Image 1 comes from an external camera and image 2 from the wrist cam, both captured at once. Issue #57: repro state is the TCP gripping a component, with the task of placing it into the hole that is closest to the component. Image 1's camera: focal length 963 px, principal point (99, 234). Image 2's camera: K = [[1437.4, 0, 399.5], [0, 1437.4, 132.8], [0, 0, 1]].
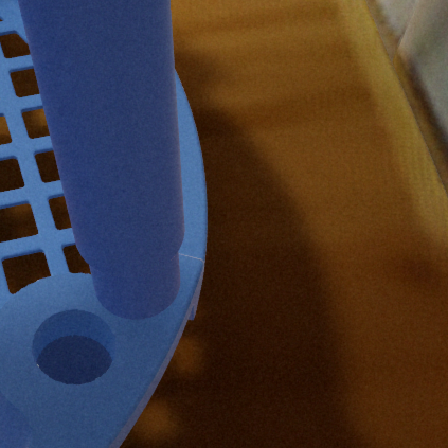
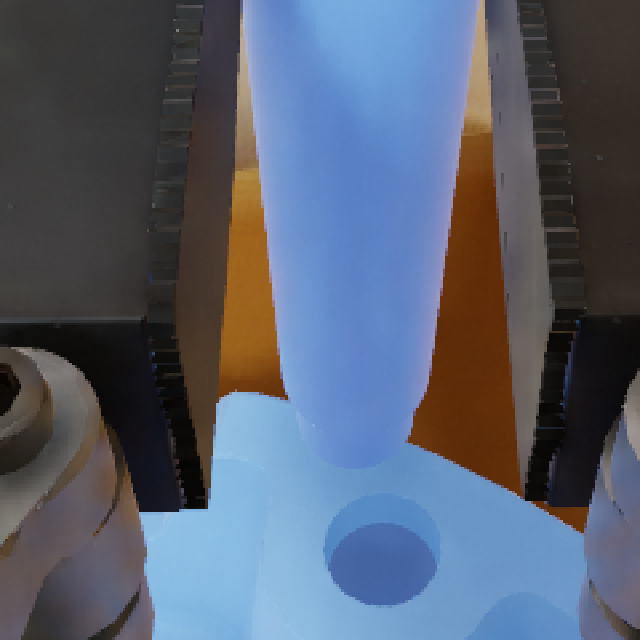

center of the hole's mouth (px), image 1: (74, 346)
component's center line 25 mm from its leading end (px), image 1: (127, 215)
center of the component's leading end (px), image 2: (355, 414)
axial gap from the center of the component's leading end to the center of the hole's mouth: 21.5 mm
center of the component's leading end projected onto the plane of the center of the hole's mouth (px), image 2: (357, 474)
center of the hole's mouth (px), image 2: (382, 548)
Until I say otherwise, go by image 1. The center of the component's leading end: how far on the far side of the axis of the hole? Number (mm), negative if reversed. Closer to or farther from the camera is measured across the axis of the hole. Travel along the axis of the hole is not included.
4.0
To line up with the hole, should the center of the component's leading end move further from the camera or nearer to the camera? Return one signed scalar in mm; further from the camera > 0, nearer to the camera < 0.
-4.0
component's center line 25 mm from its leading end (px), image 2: (356, 353)
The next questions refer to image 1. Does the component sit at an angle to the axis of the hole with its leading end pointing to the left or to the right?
right
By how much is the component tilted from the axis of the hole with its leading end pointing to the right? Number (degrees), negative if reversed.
7
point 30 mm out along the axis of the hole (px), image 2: (381, 467)
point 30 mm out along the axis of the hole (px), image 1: (74, 275)
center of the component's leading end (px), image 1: (137, 283)
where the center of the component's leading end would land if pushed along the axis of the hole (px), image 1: (132, 333)
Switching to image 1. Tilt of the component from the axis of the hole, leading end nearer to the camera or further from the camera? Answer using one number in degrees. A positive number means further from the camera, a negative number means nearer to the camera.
1
